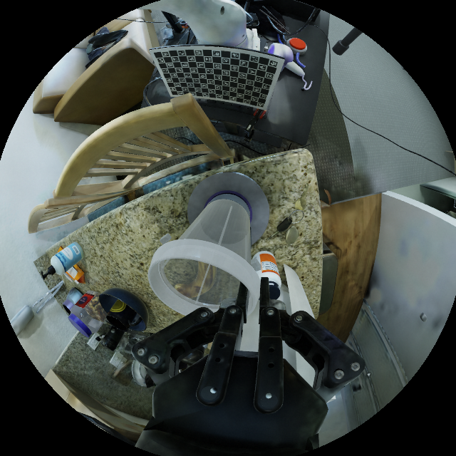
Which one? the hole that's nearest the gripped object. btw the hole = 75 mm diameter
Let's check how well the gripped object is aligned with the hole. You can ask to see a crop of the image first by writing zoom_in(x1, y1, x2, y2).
zoom_in(140, 180, 310, 350)
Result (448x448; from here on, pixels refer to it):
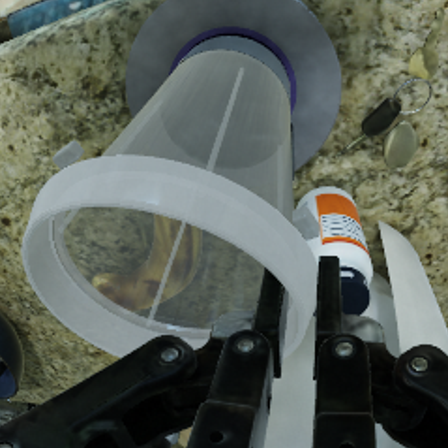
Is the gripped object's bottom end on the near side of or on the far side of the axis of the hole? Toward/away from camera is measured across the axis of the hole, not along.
near side
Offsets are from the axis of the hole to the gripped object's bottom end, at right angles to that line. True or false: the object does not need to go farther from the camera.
False
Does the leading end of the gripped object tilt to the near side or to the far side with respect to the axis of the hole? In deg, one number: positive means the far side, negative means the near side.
-10
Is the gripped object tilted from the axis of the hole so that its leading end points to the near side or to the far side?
near side
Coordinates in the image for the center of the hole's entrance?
(231, 91)
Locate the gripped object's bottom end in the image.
(232, 89)
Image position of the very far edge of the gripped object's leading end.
(218, 134)
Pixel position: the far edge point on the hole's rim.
(215, 142)
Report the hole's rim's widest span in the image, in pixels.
117 px
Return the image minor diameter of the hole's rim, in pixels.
111 px
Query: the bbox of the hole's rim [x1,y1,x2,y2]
[173, 33, 289, 145]
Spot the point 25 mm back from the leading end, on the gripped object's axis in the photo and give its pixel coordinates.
(225, 109)
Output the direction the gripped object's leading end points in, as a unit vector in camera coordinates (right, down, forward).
[0.16, -0.52, 0.84]
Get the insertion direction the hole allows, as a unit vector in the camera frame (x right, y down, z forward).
[0.09, -0.38, 0.92]
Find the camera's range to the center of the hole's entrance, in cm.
27.4 cm
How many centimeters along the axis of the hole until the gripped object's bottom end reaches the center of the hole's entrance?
Unclear at this size: roughly 0.00 to 2.70 cm. A closer look would settle it.
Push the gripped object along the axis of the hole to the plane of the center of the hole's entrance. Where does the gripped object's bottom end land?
(233, 85)
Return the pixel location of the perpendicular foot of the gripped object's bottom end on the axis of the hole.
(229, 95)
